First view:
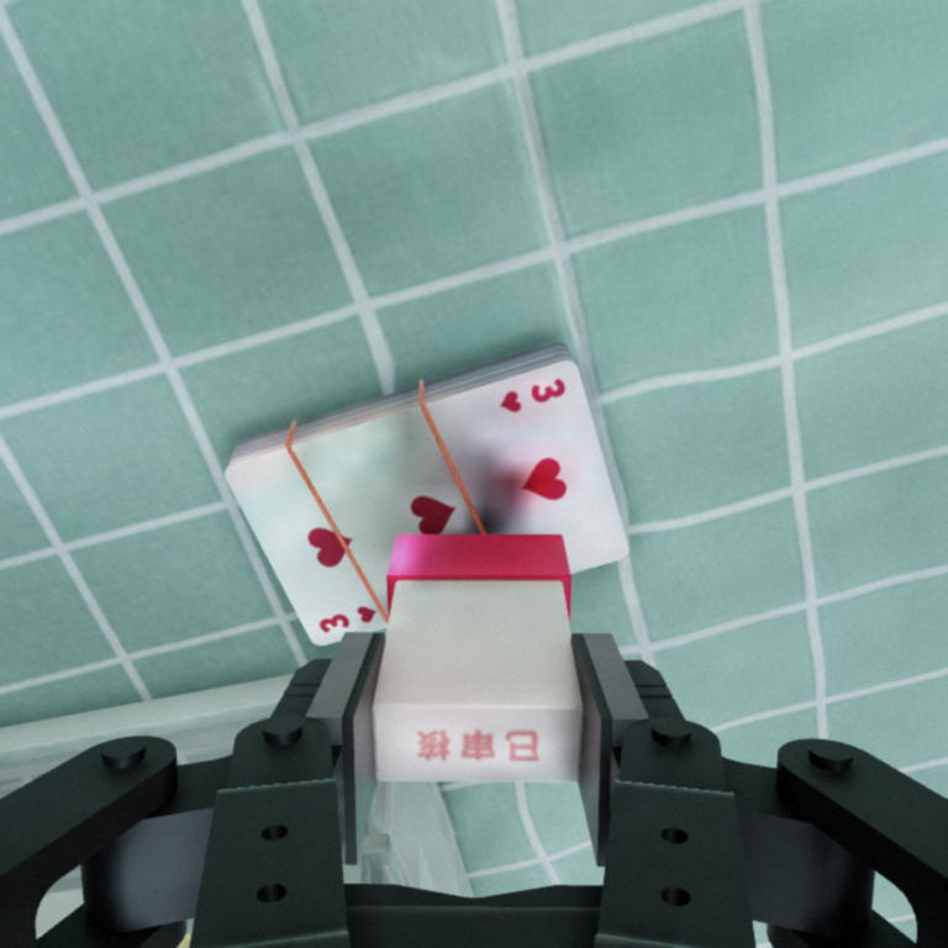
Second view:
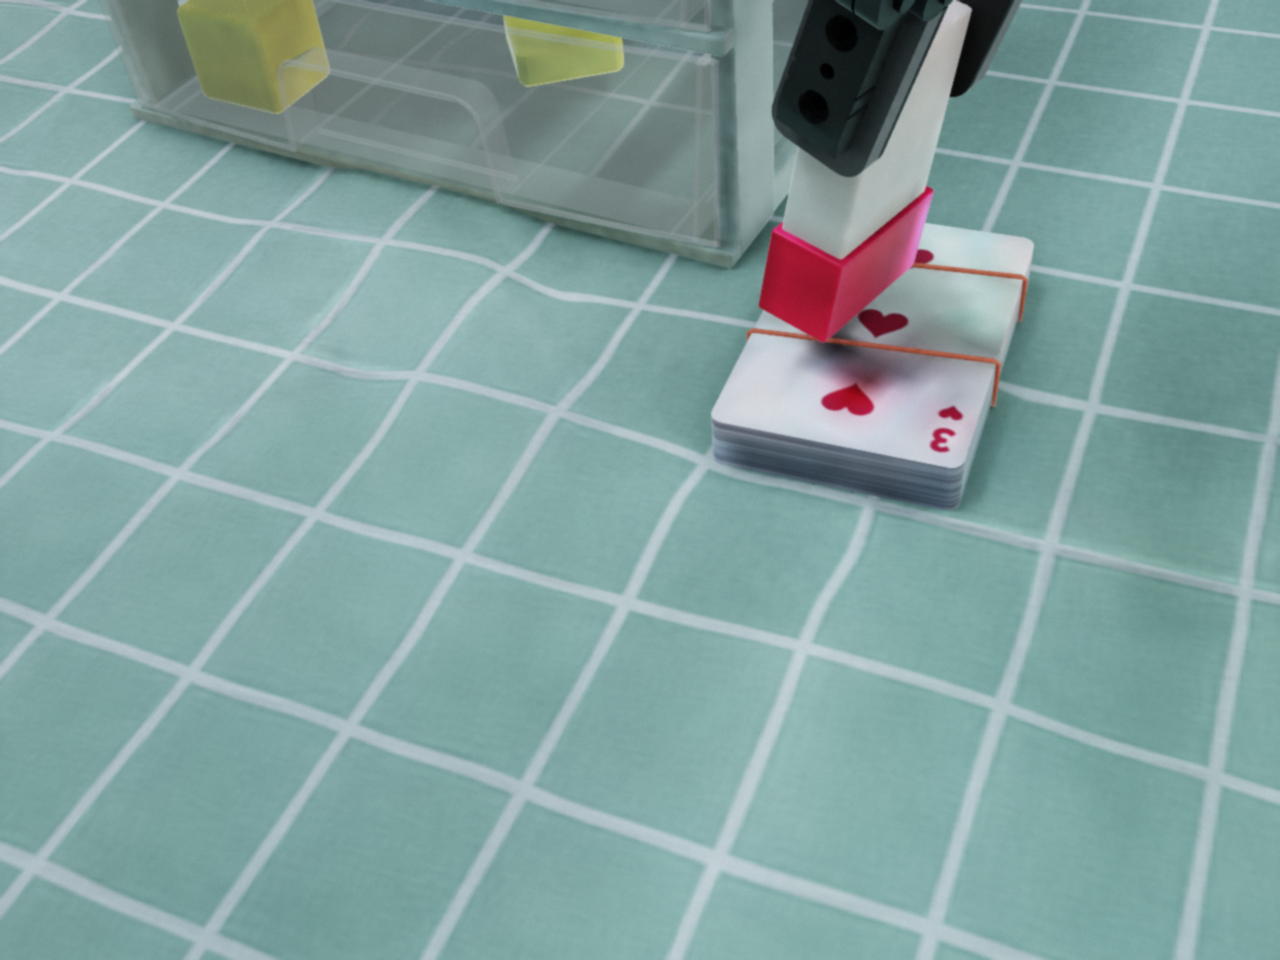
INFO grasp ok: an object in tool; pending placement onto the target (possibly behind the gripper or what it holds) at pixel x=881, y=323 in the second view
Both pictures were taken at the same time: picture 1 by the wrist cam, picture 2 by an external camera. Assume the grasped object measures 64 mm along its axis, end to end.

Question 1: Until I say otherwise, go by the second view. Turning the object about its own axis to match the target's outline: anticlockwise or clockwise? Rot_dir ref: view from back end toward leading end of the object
anticlockwise
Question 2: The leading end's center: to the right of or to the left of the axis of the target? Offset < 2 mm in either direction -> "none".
left
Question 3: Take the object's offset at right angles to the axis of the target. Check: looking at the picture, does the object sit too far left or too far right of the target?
Too far left
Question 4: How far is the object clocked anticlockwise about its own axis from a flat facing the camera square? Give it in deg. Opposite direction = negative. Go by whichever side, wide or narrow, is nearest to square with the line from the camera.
-25
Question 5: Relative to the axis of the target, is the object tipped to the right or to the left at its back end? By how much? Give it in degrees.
right, 9°
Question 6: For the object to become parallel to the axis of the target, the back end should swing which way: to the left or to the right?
left
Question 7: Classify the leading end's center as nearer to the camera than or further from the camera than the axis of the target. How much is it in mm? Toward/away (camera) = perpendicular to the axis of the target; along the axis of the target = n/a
nearer, 5.4 mm
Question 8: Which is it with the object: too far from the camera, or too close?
Too close to the camera, 5.4 mm.
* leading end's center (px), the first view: (479, 568)
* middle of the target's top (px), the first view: (434, 514)
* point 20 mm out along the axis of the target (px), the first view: (436, 560)
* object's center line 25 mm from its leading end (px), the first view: (478, 623)
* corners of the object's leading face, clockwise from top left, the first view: (395, 533), (563, 533), (560, 603), (398, 602)
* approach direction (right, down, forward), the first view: [-0.06, -0.47, 0.88]
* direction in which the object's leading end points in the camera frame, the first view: [0.01, -0.34, 0.94]
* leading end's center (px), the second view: (837, 286)
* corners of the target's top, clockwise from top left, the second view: (811, 205), (1039, 238), (968, 472), (703, 419)
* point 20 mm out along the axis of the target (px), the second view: (885, 253)
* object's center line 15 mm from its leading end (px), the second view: (849, 231)
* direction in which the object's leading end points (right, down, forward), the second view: [-0.08, 0.68, 0.73]
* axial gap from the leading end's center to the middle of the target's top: 14.7 mm
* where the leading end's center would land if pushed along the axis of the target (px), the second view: (835, 337)
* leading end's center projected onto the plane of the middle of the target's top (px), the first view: (475, 534)
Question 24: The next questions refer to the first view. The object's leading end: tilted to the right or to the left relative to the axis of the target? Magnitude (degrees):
right, 3°
